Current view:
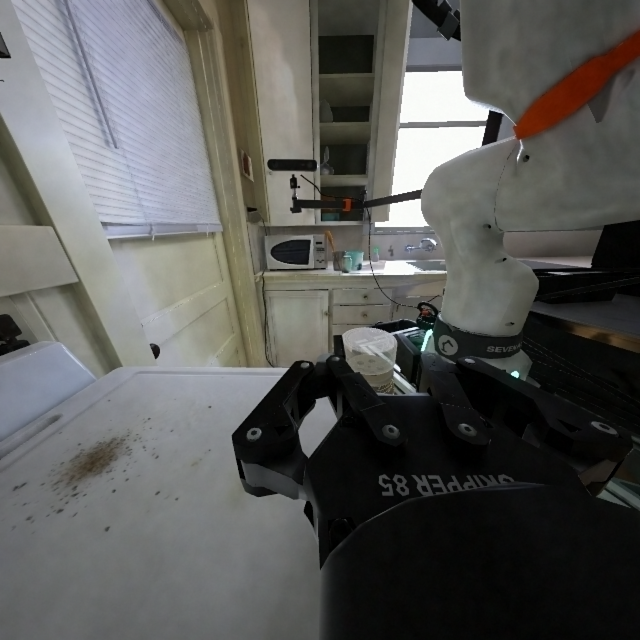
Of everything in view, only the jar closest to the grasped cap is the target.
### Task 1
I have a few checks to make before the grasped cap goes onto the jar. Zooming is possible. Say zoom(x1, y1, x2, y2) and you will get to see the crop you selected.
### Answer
zoom(330, 300, 430, 400)
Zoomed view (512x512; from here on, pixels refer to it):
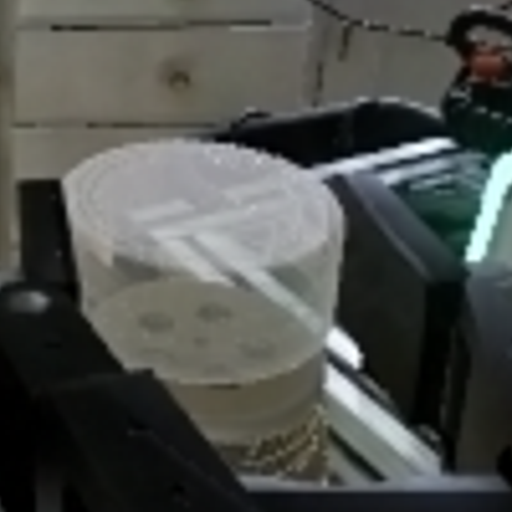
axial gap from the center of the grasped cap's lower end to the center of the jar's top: 8.6 mm
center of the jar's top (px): [201, 342]
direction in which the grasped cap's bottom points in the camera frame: [0.04, 0.92, 0.39]
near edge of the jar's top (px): [196, 422]
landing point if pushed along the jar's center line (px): [186, 340]
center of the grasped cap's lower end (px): [189, 297]
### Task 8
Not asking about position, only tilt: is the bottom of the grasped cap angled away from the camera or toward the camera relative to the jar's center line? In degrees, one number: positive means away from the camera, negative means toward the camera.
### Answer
0
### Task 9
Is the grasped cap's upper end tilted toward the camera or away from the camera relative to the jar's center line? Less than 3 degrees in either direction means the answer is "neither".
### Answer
neither
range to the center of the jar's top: 18.0 cm
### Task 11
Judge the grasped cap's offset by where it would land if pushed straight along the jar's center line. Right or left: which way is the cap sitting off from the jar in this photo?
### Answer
left
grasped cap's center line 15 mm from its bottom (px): [195, 215]
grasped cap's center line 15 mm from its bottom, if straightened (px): [195, 215]
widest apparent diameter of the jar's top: 248 px
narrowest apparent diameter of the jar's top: 143 px
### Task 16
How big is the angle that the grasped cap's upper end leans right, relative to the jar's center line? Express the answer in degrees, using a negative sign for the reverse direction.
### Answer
0
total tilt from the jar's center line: 0 degrees
